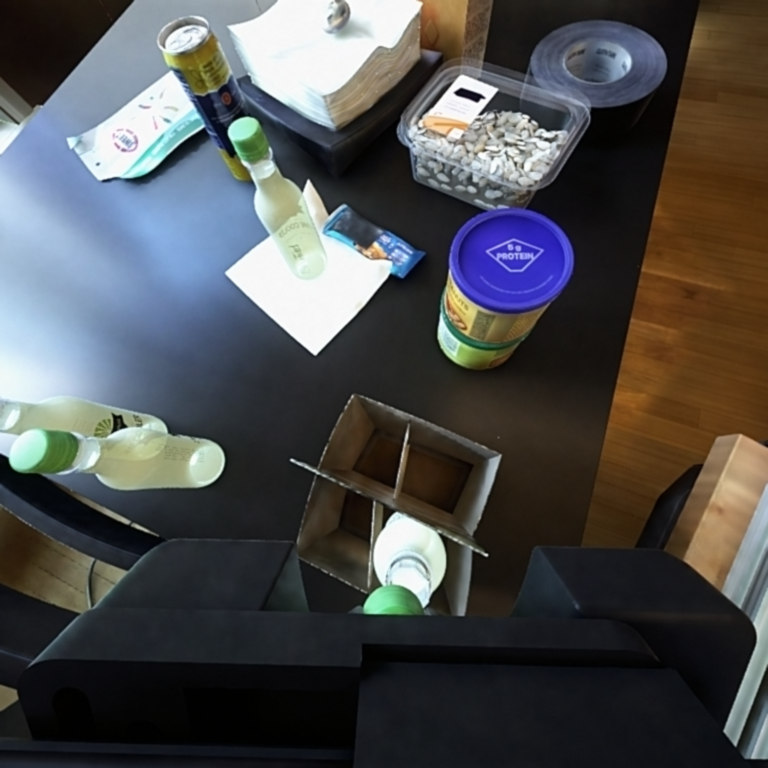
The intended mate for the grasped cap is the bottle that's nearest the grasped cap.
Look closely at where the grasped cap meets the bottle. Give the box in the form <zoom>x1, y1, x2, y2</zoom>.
<zoom>330, 530, 460, 660</zoom>
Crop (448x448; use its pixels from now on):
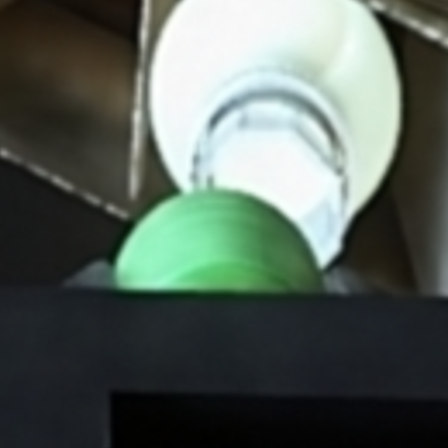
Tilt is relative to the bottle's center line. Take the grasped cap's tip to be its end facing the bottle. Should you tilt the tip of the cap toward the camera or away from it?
away
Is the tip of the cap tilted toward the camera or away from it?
toward
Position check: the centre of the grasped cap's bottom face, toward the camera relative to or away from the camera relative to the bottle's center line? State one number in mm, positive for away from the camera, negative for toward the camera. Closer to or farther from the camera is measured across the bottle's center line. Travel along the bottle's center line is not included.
6
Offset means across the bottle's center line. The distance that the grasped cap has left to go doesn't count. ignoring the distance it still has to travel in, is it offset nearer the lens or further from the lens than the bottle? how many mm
further from the lens, 6 mm
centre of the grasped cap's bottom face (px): [218, 304]
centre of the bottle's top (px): [267, 210]
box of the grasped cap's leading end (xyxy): [109, 186, 326, 426]
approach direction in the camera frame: [0.09, 0.28, 0.95]
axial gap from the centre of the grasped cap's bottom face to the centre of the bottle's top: 17 mm
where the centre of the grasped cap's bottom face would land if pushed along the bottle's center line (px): [226, 250]
